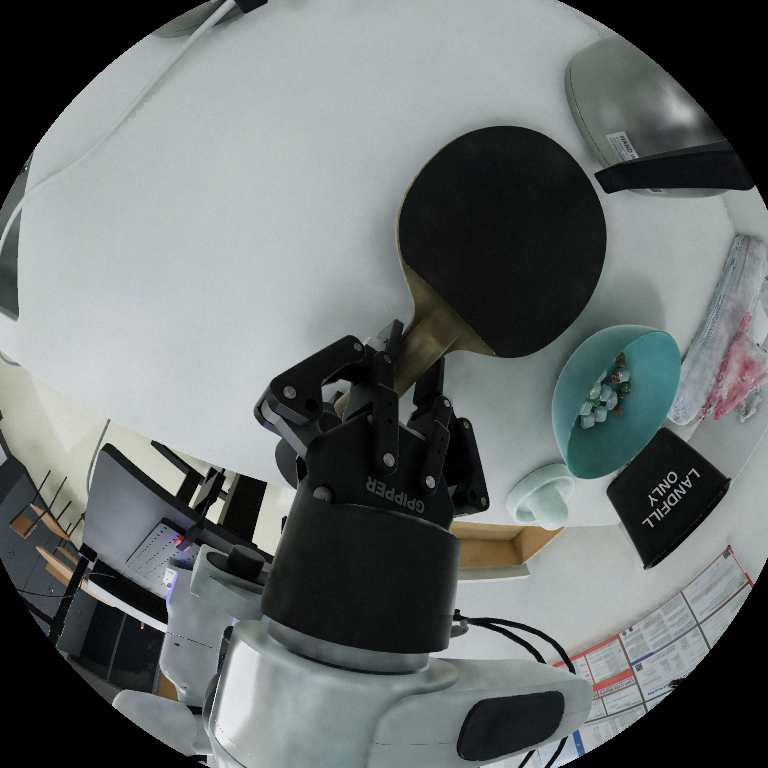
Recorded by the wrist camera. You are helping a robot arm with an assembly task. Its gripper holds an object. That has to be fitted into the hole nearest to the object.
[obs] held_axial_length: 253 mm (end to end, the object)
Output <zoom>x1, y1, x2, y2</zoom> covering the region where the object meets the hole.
<zoom>260, 250, 500, 490</zoom>
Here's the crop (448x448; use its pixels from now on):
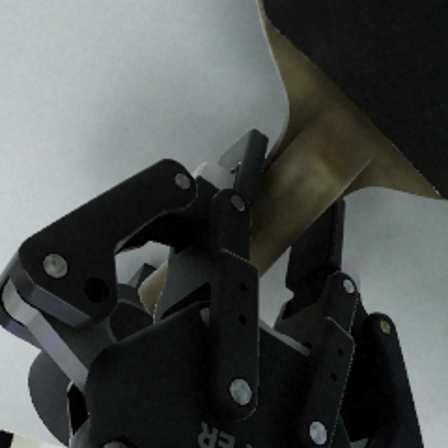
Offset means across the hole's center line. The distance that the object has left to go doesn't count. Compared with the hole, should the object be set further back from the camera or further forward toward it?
Further forward
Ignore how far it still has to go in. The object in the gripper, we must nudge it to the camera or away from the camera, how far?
To the camera, 7.1 mm.
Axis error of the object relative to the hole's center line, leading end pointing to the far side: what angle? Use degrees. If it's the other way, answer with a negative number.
-3
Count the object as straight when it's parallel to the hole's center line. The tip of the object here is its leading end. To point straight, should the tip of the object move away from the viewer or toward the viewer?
away
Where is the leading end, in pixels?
(171, 316)
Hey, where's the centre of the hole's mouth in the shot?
(151, 339)
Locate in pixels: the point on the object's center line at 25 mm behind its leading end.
(214, 270)
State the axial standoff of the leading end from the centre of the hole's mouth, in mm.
9.7
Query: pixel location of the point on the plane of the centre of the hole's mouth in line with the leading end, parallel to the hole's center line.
(156, 332)
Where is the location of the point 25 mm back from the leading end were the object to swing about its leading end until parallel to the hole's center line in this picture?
(213, 271)
